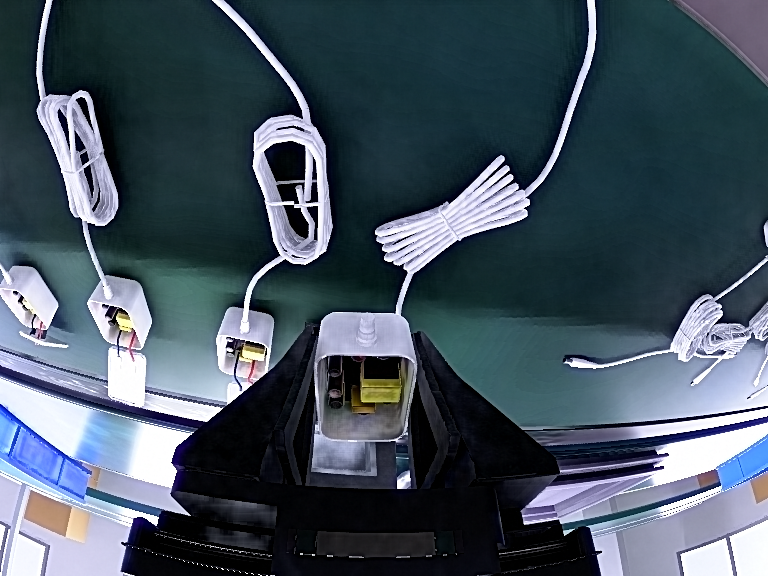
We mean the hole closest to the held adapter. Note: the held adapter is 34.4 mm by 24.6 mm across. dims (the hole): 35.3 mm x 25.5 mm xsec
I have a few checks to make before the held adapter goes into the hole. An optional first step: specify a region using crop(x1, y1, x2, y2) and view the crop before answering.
crop(180, 230, 490, 540)
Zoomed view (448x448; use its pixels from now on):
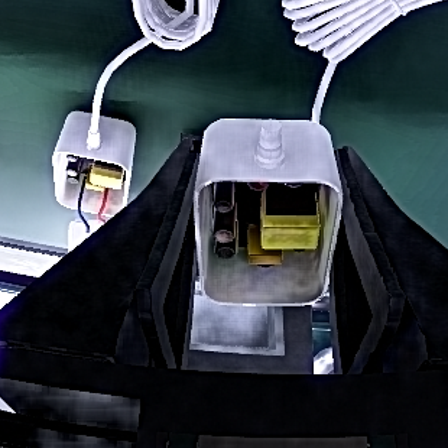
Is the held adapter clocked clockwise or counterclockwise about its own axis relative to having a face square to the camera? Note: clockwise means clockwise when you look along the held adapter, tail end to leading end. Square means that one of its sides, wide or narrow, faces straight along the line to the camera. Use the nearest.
counterclockwise
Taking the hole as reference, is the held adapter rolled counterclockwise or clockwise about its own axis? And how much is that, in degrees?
0°
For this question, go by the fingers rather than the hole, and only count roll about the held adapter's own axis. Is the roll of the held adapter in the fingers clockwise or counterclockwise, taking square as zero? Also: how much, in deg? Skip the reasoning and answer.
counterclockwise, 1°
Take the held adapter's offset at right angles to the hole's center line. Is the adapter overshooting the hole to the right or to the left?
right
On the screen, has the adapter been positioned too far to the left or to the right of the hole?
It has been positioned too far to the right.
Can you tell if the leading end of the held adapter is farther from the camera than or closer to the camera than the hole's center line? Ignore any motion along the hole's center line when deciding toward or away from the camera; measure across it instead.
closer
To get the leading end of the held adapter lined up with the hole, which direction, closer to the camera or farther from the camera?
farther
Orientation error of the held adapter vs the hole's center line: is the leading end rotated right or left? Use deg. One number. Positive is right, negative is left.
12
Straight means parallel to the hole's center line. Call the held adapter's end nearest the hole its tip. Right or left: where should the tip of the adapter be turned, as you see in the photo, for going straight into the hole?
left
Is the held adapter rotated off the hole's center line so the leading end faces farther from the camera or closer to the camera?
closer
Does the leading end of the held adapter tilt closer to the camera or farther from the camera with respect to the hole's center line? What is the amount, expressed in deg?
closer, 11°
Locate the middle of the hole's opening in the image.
(229, 315)
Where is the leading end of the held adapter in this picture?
(262, 273)
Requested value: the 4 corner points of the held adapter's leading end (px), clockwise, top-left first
(215, 241), (308, 242), (314, 306), (211, 305)
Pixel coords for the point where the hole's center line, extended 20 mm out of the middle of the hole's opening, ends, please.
(237, 296)
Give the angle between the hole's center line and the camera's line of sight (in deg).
21°
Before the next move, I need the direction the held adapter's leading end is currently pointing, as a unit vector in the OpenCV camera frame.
[-0.07, 0.84, 0.53]
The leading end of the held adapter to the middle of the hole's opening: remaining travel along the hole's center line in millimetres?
53 mm
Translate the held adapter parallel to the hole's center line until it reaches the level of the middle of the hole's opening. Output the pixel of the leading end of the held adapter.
(237, 328)
